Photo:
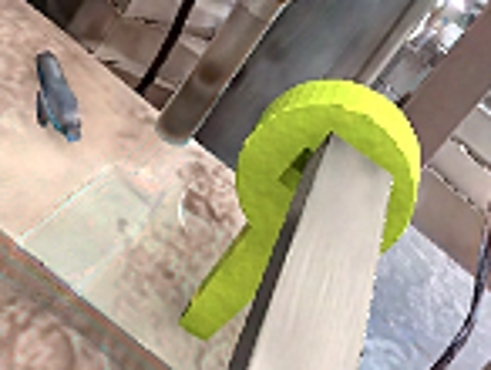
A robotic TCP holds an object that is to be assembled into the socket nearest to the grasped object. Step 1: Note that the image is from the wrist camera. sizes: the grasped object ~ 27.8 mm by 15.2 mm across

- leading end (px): [350, 168]
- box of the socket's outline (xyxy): [276, 146, 372, 230]
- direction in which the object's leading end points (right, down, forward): [0.14, -0.37, 0.92]

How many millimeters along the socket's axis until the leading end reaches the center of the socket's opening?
Can't tell exactly at this size: probably 0 to 31 mm. A closer look would help.
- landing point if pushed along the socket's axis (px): [350, 167]

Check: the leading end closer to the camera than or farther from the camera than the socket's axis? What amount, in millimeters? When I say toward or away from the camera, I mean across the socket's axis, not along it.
11.5 mm closer

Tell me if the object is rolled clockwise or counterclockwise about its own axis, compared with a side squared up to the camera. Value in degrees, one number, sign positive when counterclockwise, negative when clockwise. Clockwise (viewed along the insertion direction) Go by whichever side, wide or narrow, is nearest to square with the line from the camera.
-22
